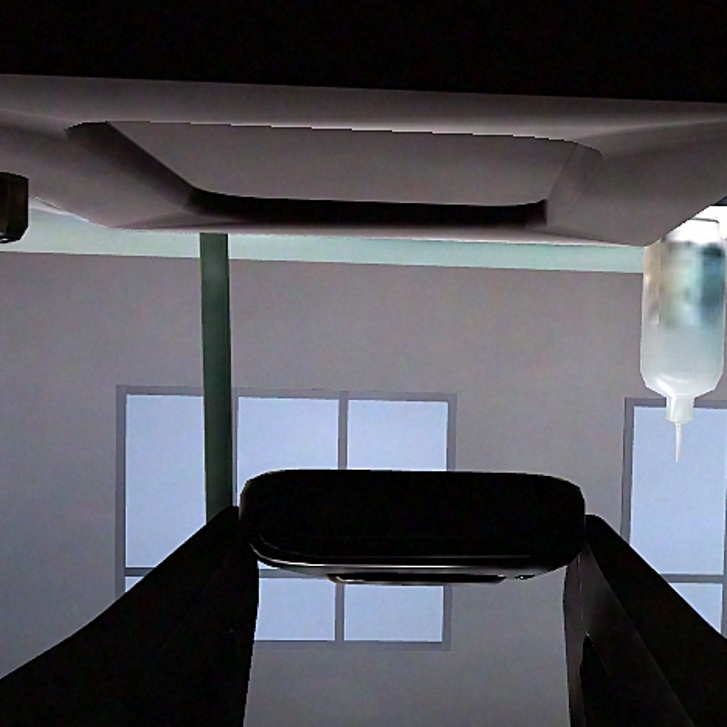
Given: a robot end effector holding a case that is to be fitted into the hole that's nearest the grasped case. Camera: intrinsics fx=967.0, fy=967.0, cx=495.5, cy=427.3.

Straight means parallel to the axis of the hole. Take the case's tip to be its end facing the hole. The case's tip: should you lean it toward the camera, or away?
toward
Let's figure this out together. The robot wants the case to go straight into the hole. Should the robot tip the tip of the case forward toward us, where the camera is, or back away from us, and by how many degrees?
Forward toward us, 13 degrees.
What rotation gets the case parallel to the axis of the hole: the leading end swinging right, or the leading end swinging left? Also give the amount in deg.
1 deg left
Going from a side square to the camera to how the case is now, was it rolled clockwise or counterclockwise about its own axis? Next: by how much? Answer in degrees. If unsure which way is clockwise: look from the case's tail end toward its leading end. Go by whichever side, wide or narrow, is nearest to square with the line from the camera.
2 deg counterclockwise
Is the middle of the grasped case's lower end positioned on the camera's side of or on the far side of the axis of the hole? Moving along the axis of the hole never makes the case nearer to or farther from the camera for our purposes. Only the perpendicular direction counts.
Far side
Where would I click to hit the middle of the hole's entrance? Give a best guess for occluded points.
[358, 189]
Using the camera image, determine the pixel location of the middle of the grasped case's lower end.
[418, 492]
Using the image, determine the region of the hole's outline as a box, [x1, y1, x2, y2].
[29, 117, 618, 232]
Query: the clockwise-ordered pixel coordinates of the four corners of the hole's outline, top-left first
[29, 117], [618, 139], [552, 232], [197, 220]
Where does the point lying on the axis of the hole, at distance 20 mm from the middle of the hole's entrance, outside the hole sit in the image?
[354, 374]
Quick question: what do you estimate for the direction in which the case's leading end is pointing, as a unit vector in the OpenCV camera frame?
[0.01, -0.98, 0.18]
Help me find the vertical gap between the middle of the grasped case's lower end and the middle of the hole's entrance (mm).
34.9
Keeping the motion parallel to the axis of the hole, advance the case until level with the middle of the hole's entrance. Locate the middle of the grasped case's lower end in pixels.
[424, 216]
